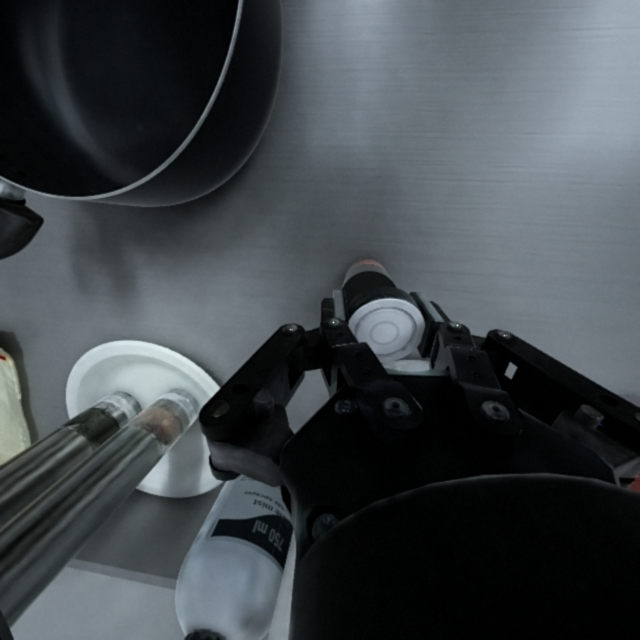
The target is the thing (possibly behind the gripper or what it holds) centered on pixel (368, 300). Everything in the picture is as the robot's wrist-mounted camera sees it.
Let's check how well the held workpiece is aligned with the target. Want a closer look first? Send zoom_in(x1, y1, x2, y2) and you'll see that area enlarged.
zoom_in(290, 210, 440, 360)
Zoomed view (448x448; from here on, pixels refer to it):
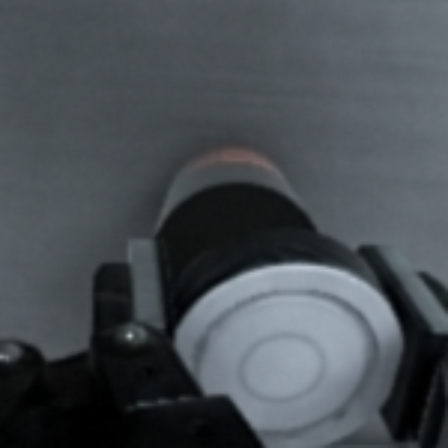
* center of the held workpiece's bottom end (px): (269, 326)
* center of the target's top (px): (235, 270)
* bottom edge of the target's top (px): (230, 353)
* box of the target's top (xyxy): [148, 181, 325, 352]
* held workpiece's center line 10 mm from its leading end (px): (279, 359)
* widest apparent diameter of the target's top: 178 px
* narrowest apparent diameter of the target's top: 169 px
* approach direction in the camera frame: [0.14, -0.30, 0.94]
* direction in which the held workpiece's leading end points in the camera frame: [0.01, -0.57, 0.82]
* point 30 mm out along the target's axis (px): (239, 306)

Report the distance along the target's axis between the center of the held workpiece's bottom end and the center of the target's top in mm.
Unclear from nearly end-on: about 30 to 51 mm. A side view would help.
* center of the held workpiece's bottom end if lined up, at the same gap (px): (241, 323)
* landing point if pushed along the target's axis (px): (257, 272)

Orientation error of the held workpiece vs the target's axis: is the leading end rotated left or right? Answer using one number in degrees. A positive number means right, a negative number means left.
-7

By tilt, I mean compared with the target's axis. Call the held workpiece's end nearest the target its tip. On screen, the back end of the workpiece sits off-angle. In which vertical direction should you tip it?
Up
